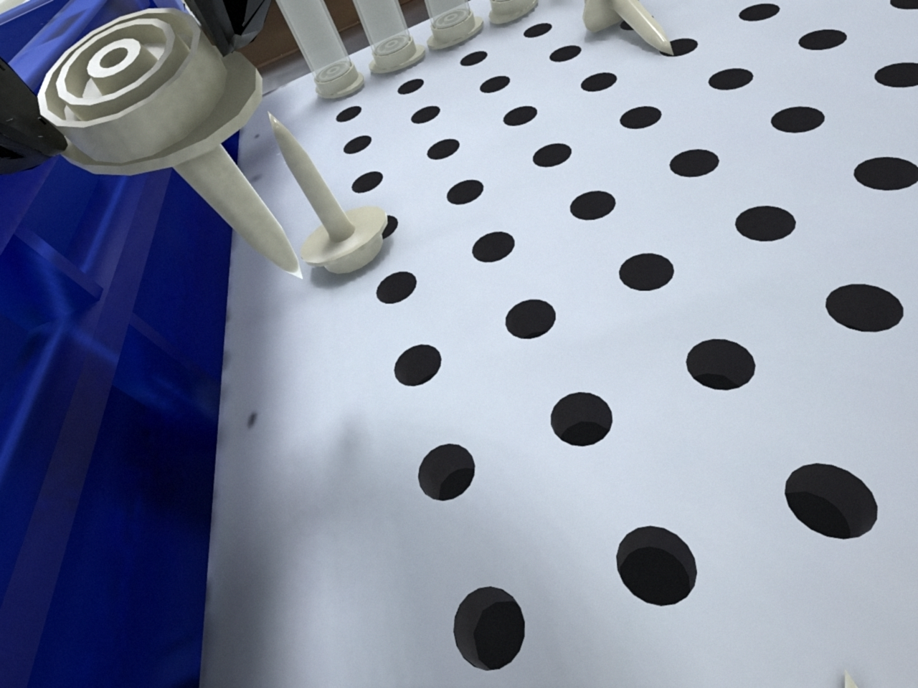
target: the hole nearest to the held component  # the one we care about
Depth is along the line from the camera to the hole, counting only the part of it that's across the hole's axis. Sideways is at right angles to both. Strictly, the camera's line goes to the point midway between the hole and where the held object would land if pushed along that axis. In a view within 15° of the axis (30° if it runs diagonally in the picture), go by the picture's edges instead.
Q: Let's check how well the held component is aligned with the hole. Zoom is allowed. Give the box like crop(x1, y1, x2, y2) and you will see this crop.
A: crop(110, 30, 510, 430)
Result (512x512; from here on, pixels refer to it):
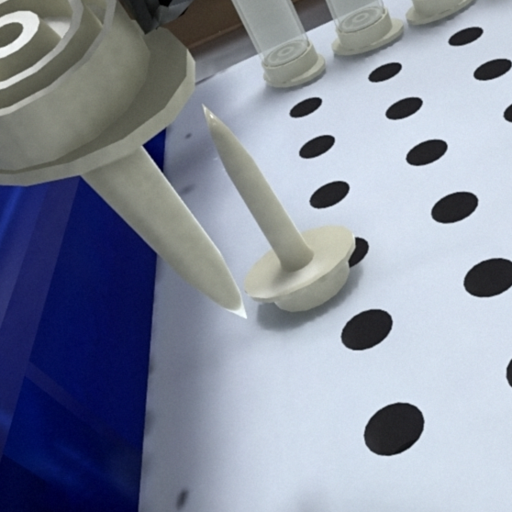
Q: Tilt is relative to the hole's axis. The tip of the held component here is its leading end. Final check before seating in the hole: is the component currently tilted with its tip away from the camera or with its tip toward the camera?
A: It is tilted with its tip 13° away from the camera.
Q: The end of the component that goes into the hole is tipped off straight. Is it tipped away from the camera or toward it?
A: away
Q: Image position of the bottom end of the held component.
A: [247, 319]
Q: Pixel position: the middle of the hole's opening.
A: [393, 428]
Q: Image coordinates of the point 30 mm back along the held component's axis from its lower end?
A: [85, 129]
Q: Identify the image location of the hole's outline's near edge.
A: [409, 448]
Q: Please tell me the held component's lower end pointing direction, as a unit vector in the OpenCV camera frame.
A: [0.18, 0.43, 0.89]
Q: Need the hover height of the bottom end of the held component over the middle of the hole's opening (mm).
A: 28.2 mm
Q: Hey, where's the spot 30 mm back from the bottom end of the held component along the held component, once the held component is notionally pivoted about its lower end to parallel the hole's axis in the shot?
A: [76, 95]
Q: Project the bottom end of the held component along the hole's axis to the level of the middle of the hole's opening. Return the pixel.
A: [338, 438]
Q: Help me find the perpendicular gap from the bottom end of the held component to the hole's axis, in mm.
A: 9.6 mm
